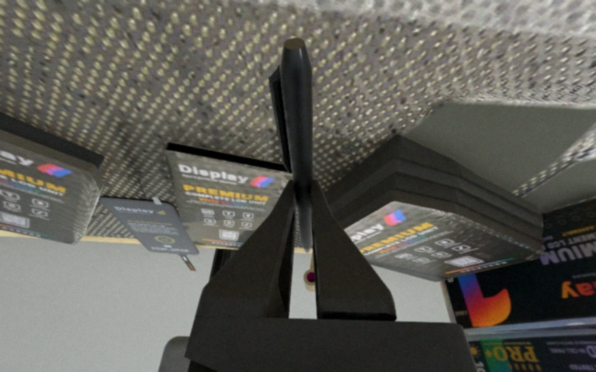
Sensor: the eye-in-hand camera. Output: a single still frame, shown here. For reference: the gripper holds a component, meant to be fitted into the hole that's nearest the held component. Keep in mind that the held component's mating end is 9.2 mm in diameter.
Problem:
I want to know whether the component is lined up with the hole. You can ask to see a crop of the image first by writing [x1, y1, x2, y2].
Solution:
[270, 220, 370, 320]
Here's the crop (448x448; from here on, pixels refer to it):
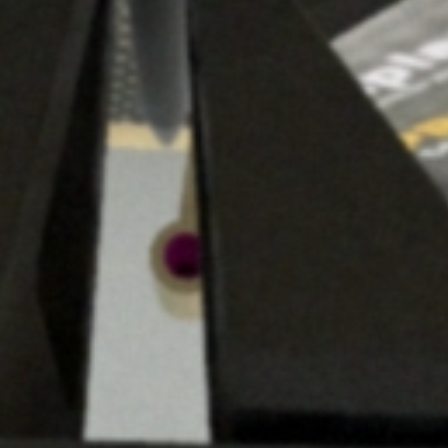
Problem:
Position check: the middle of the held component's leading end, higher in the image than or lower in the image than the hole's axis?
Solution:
Lower
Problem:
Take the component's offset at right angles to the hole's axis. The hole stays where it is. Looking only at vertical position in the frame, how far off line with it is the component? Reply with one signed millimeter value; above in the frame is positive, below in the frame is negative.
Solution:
-2.4 mm
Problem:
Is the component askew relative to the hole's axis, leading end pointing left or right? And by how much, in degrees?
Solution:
0.7 degrees left
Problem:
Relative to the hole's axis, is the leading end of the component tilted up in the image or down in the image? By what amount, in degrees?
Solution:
1.1 degrees up
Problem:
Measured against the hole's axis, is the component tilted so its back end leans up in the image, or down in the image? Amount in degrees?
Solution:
1.1 degrees down
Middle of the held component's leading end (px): (167, 144)
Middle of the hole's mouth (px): (186, 256)
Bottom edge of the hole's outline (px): (186, 276)
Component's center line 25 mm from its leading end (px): (164, 95)
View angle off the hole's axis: 14.7 degrees
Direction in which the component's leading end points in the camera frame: [0.05, 0.54, 0.84]
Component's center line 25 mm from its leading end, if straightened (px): (162, 93)
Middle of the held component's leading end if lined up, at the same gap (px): (177, 131)
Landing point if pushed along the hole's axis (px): (178, 266)
